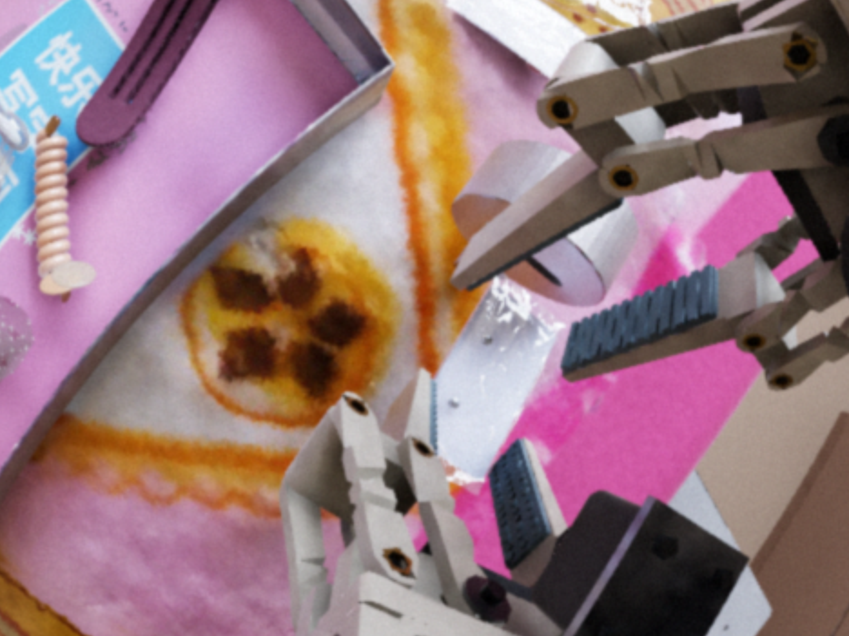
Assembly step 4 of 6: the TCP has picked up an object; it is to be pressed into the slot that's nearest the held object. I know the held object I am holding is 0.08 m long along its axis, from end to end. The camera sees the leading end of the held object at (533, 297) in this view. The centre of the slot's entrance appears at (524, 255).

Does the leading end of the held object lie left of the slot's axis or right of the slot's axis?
Right
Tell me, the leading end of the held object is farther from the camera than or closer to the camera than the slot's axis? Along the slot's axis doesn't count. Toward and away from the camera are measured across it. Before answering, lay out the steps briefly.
Leading end at (533, 297), slot at (524, 255)
Gap along the axis ≈ 5.9 mm
Pushed straight in, it lands at (541, 286)
Its miss has a component of 16.9 px farther from the camera
Scale that way ≈ 0.88 px/mm
Offset = 16.9 / 0.88 = 19.2 mm
=> Farther
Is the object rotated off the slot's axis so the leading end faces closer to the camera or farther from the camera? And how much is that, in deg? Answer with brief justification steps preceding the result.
If it were straight, the object would be seen about 72° from end-on
It's seen about 63° from end-on
Its back end leans 72 - 63 = 9° closer to the camera, so its leading end points farther from the camera
=> 9 degrees farther
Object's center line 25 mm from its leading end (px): (505, 347)
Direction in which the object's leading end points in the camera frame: [0.42, -0.81, 0.40]
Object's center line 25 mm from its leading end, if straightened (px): (501, 348)
